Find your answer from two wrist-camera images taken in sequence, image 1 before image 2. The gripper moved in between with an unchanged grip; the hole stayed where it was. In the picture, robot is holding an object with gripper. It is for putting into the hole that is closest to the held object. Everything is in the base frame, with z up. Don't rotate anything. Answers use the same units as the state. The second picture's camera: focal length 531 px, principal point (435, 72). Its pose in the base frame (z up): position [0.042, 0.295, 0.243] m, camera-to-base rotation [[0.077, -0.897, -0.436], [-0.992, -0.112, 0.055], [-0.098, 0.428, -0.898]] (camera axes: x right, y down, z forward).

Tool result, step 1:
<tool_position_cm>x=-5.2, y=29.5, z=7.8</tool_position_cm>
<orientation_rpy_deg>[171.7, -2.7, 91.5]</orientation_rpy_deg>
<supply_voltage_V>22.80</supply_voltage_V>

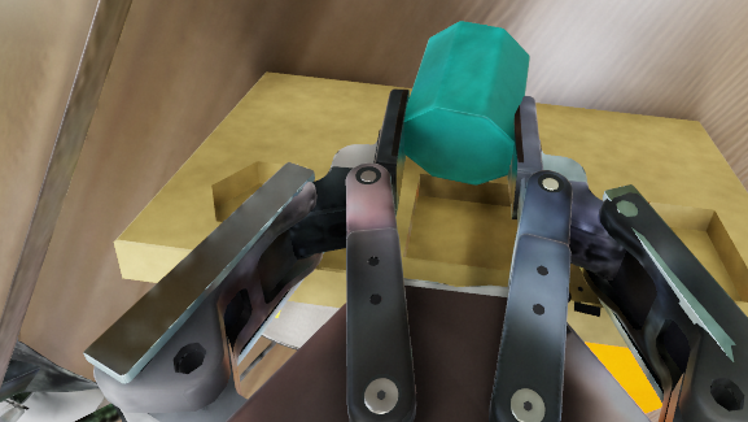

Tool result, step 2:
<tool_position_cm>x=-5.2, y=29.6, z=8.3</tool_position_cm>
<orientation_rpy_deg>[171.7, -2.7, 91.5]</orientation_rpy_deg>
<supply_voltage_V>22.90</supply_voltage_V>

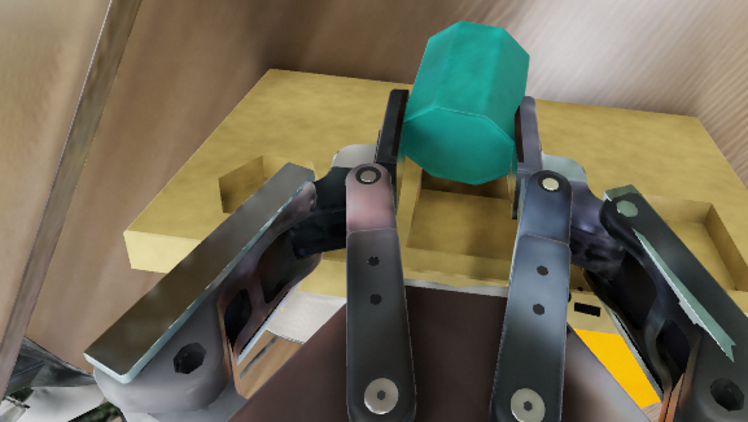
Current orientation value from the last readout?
[171.7, -2.7, 91.5]

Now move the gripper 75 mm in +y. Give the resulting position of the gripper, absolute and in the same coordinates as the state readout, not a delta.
x=-5.2, y=37.1, z=8.3
